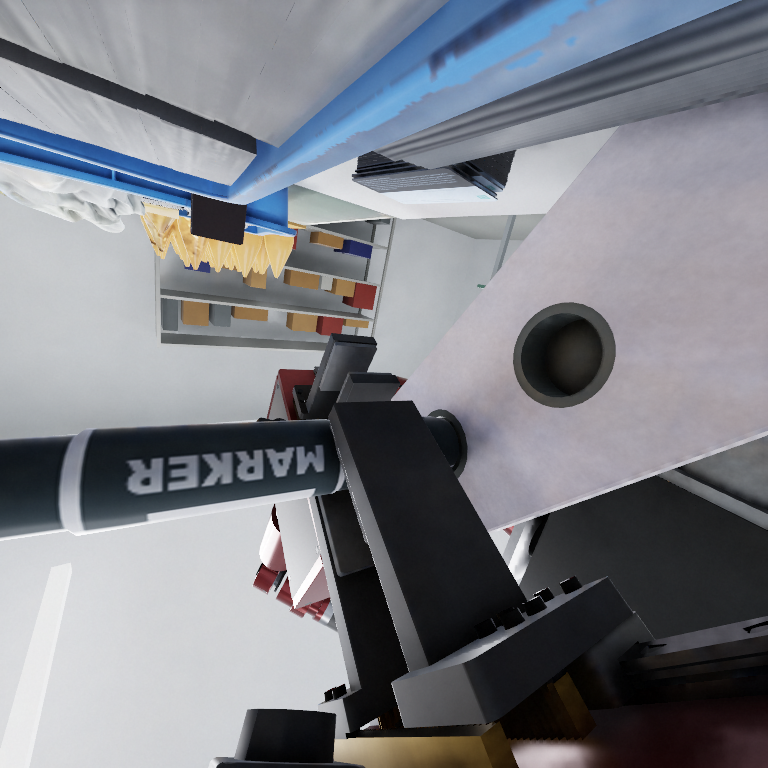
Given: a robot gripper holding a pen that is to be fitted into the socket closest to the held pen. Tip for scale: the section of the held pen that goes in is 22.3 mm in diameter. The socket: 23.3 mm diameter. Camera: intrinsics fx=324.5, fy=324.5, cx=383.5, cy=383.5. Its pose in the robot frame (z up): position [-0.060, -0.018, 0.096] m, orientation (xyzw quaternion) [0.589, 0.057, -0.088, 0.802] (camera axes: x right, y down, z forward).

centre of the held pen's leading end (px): (440,444)
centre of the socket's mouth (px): (441,445)
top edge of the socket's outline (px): (437,416)
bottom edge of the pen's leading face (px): (443,472)
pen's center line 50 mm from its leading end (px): (320,456)
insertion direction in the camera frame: [0.86, 0.02, 0.50]
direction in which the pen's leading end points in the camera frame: [0.86, 0.02, 0.52]
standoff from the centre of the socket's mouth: 2.2 mm
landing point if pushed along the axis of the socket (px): (444,443)
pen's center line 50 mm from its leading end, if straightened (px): (319,455)

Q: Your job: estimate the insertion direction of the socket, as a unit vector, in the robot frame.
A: [0.84, -0.54, 0.00]

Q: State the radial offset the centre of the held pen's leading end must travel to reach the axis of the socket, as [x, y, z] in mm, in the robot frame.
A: [-0.8, -1.2, 1.5]

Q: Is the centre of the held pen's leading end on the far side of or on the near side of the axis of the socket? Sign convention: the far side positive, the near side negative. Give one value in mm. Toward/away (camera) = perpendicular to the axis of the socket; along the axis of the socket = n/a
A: -2.0
